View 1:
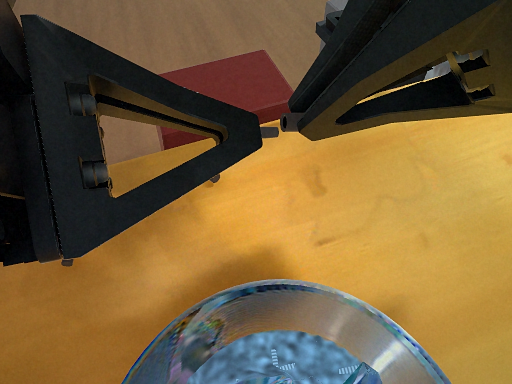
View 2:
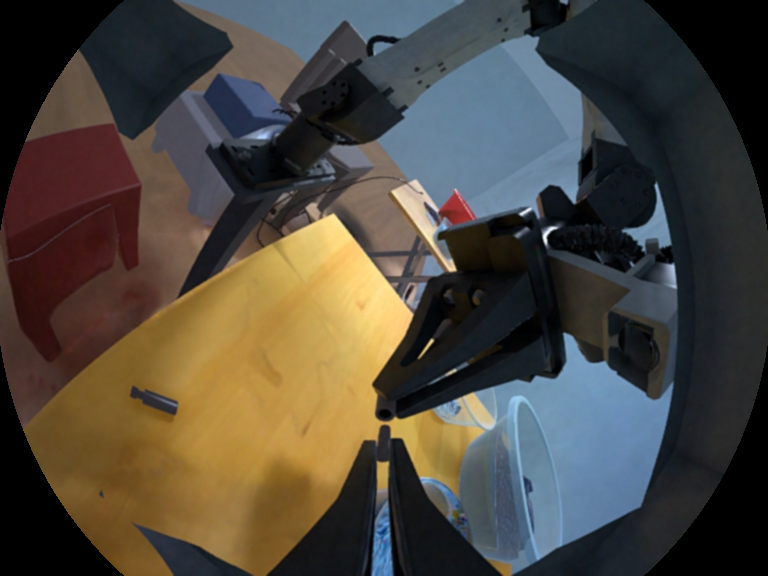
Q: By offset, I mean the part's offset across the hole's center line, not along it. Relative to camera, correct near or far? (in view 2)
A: Near

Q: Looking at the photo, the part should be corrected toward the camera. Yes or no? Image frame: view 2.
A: Yes

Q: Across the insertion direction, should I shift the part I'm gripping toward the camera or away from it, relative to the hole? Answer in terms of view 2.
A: I should shift it toward the camera.
